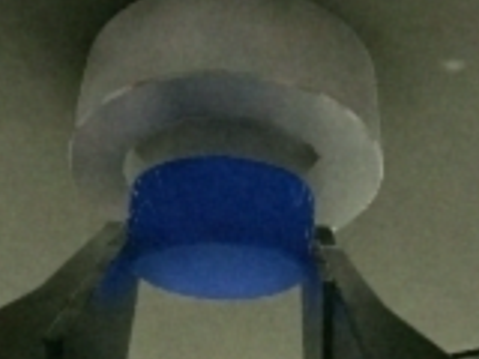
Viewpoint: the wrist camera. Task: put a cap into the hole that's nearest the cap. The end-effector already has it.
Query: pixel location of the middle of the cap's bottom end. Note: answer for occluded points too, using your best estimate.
x=222, y=199
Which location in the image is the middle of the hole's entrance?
x=224, y=178
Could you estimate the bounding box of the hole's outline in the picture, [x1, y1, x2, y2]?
[124, 114, 325, 230]
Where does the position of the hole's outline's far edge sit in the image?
x=221, y=229
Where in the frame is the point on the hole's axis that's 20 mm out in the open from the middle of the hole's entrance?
x=218, y=281
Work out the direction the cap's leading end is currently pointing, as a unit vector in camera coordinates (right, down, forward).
[0.03, -0.86, 0.52]
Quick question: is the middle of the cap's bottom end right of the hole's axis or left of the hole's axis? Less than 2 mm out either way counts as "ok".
ok
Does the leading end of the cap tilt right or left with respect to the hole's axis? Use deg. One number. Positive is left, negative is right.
0
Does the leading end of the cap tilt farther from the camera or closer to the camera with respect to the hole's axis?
Closer
